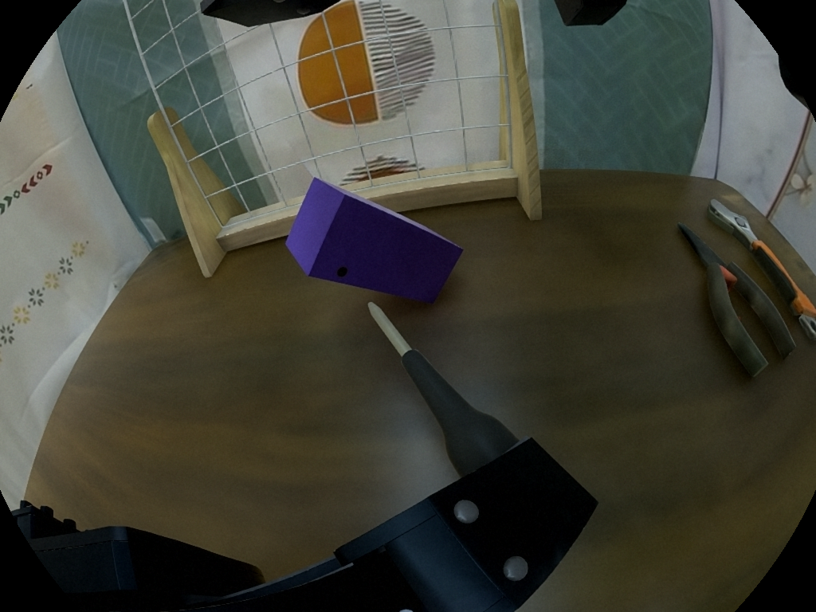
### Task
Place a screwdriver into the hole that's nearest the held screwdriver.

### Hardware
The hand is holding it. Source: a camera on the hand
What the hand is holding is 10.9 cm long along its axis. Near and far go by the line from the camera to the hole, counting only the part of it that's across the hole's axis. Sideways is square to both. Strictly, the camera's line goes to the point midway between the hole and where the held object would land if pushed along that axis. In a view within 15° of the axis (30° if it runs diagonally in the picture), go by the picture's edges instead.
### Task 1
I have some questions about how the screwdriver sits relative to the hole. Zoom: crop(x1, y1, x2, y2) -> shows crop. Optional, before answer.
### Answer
crop(320, 230, 430, 340)
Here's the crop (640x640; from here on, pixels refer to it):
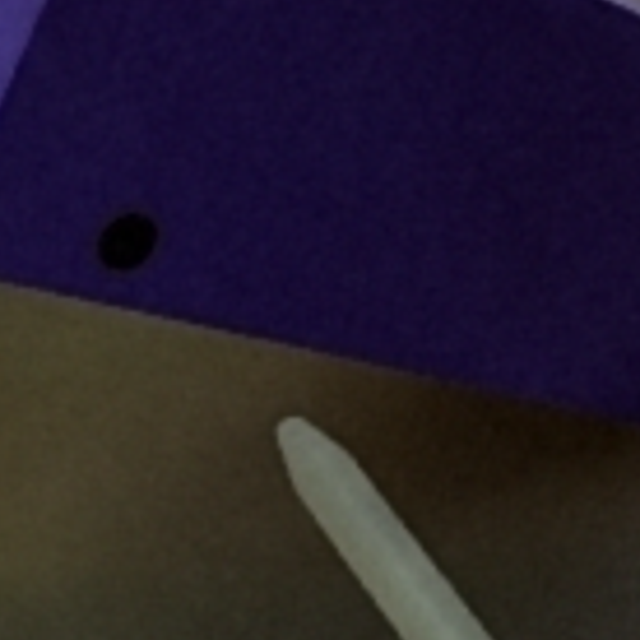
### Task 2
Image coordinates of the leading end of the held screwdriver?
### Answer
(290, 429)
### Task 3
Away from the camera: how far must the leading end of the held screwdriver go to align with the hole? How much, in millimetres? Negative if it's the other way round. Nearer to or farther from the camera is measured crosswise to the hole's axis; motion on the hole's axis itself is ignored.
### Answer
-2
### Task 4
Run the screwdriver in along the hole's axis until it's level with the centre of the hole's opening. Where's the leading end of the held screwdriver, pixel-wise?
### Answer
(135, 261)
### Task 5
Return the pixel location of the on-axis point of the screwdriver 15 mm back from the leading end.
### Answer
(379, 548)
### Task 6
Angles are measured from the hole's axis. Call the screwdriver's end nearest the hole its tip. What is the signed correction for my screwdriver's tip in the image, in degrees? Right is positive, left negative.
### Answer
-4.5°
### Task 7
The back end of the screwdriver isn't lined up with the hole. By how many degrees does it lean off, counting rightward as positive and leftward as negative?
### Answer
-4.5°
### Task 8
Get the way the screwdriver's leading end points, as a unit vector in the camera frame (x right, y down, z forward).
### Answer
[-0.50, -0.56, 0.66]
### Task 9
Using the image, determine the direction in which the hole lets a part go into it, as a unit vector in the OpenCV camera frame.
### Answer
[-0.57, -0.52, 0.64]
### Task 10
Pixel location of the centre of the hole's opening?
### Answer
(127, 242)
